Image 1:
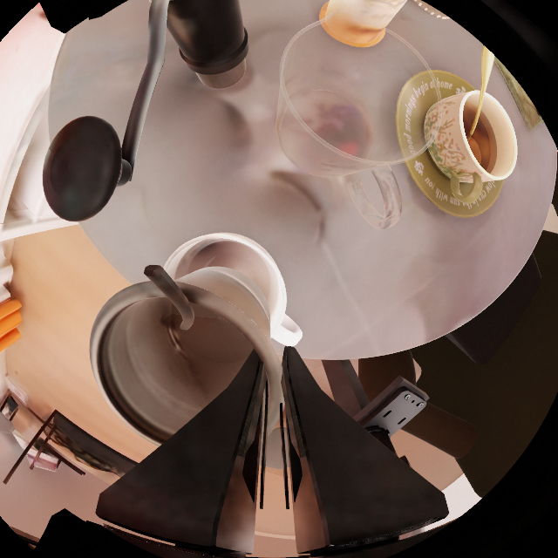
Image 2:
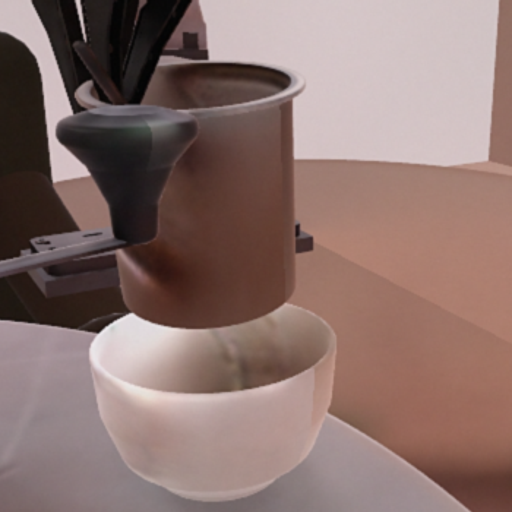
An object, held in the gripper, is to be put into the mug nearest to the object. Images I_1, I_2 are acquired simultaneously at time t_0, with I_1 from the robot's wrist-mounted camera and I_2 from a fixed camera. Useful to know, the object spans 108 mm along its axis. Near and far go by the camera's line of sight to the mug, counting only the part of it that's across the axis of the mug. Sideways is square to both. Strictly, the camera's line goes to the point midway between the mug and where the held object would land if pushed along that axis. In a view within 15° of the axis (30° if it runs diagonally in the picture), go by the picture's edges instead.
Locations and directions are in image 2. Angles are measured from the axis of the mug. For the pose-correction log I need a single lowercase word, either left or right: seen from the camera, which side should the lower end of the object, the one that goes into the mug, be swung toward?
left

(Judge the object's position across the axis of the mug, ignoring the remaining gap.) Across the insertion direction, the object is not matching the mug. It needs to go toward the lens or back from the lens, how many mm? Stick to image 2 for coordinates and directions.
Toward the lens, 4.2 mm.

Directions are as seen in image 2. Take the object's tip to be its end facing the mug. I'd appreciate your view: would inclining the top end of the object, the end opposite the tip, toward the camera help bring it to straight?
No

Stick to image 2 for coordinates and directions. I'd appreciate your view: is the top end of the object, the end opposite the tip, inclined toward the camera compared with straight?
Yes
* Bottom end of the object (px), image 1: [218, 317]
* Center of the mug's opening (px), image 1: [219, 301]
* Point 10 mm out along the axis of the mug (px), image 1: [217, 306]
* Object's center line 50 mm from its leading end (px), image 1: [198, 350]
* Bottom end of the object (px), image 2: [210, 286]
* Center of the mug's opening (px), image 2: [214, 339]
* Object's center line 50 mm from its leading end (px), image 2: [200, 172]
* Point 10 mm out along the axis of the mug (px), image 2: [213, 317]
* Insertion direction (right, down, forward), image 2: [0.00, 0.95, 0.32]
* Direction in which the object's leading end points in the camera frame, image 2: [0.02, 0.90, 0.43]
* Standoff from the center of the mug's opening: 21.8 mm
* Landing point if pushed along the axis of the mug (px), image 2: [212, 335]
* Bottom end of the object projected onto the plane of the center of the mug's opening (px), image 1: [223, 305]

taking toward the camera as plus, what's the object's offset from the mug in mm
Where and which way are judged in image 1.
-1.7 mm
